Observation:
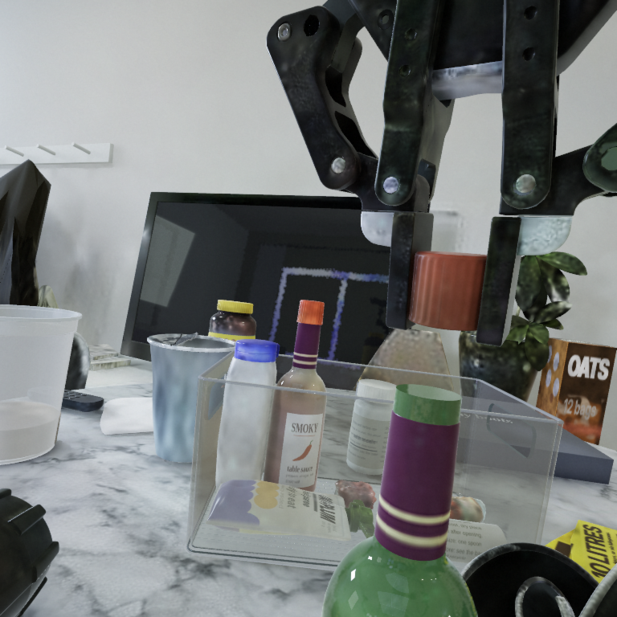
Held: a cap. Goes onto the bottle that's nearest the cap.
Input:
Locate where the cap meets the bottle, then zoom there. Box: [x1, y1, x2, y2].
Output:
[300, 210, 570, 480]
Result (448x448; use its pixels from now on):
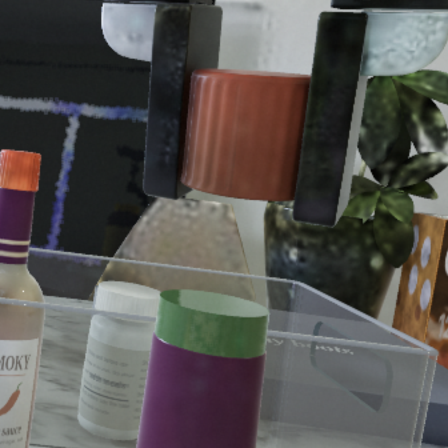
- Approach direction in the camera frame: [-0.12, 0.99, 0.04]
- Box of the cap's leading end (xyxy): [180, 174, 310, 202]
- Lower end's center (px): (243, 187)
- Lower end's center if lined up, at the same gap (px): (228, 185)
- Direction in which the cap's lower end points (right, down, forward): [-0.06, 0.98, 0.19]

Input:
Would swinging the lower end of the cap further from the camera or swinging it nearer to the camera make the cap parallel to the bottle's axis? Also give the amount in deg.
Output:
Nearer, 9.1°

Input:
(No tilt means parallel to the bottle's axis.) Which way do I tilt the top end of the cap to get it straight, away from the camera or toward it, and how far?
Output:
Away from the camera, 9.1 degrees
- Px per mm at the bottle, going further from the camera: 1.0
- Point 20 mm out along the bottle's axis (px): (227, 199)
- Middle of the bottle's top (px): (213, 301)

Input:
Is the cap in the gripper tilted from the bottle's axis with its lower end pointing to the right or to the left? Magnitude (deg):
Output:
Right, 0.7°
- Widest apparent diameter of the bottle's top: 112 px
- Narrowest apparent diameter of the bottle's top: 21 px
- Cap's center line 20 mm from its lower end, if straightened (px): (257, 83)
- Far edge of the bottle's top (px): (215, 292)
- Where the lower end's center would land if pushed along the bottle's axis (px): (228, 303)
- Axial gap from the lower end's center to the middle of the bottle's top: 2.3 cm
